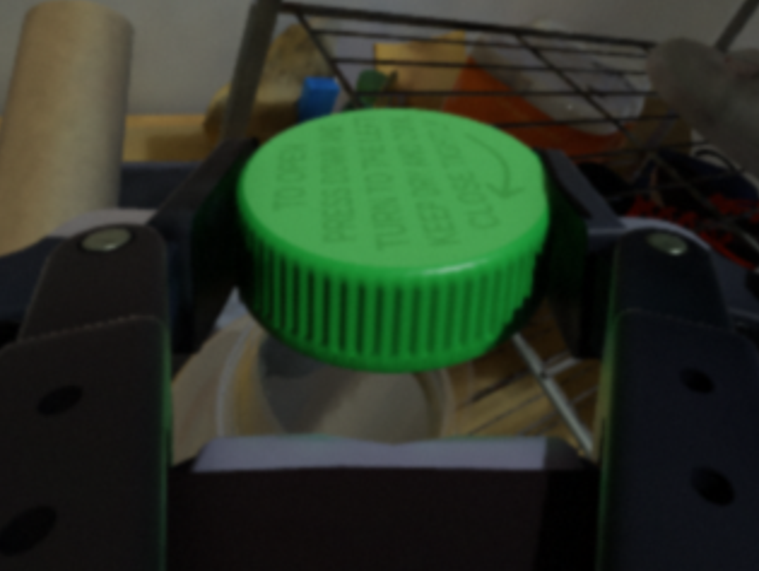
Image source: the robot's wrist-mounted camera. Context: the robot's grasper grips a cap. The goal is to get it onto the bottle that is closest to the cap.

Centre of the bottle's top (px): (369, 349)
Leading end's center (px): (397, 243)
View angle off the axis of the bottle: 37 deg
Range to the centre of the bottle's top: 13.2 cm
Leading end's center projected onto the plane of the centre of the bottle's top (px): (351, 334)
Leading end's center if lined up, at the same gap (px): (418, 259)

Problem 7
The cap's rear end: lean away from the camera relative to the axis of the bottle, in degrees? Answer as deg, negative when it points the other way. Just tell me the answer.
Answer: +3

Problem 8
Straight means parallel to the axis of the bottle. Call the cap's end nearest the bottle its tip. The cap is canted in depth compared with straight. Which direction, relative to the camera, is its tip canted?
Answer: Toward the camera
